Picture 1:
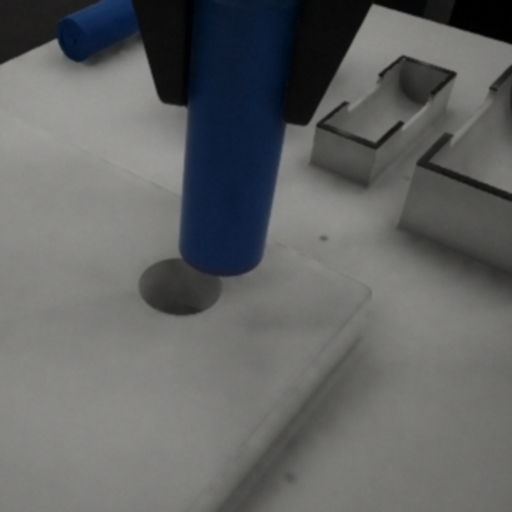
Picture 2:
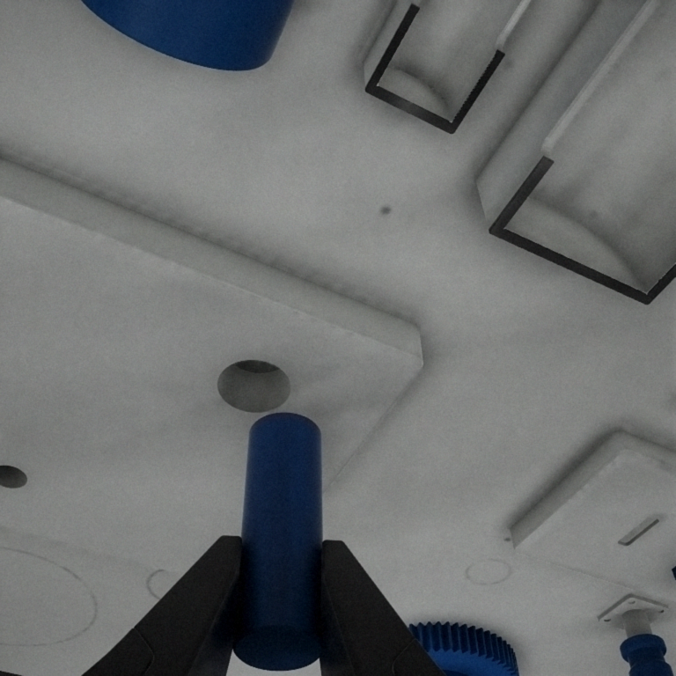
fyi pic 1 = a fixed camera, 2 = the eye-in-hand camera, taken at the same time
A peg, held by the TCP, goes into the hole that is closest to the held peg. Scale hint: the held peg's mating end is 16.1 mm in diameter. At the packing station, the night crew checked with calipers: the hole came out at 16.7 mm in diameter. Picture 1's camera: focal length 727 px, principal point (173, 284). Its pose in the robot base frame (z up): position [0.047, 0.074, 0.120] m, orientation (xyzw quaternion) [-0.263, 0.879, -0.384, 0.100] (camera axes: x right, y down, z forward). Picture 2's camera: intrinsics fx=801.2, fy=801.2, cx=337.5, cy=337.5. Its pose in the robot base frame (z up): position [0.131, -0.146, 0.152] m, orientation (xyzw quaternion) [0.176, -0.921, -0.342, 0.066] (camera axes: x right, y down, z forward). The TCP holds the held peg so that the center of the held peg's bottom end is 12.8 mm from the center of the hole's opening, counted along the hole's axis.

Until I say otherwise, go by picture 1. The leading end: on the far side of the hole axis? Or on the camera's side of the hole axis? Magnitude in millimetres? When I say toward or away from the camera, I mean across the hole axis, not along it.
camera's side, 3.1 mm
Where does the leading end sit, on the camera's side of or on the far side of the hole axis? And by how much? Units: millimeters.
camera's side, 3.1 mm
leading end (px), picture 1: (220, 249)
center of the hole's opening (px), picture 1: (180, 285)
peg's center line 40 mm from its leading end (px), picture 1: (242, 48)
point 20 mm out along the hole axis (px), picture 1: (183, 206)
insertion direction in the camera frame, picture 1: [-0.03, 0.73, 0.68]
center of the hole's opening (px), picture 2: (254, 387)
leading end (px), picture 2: (285, 435)
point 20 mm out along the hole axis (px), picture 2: (246, 453)
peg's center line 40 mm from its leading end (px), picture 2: (277, 600)
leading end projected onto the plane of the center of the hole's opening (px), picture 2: (288, 394)
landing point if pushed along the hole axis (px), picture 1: (216, 298)
